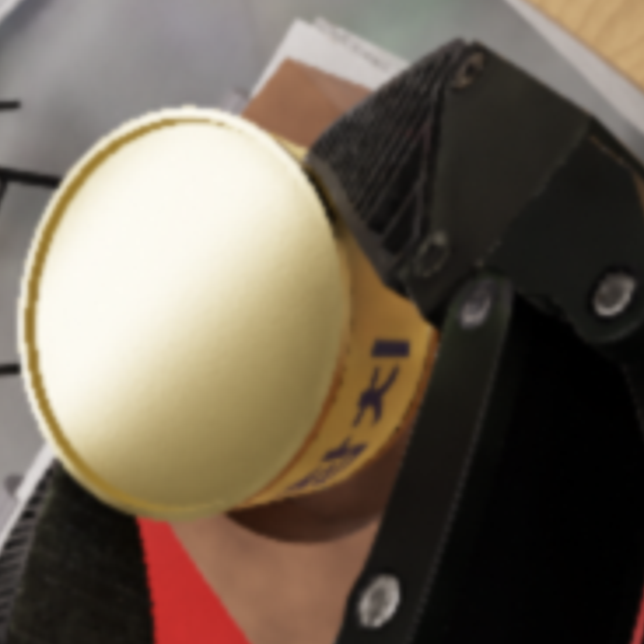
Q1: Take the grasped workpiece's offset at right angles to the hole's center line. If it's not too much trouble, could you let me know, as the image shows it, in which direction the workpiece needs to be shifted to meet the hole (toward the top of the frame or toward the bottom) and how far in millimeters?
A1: Toward the bottom of the frame, 15.1 mm
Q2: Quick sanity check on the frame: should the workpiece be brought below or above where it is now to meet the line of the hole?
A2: Below
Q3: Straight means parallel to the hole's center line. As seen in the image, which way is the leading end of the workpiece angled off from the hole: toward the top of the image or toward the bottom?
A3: bottom
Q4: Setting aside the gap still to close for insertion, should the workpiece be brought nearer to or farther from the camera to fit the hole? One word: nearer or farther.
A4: farther
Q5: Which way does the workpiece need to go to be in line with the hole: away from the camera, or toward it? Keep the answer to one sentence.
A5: It needs to go away from the camera.
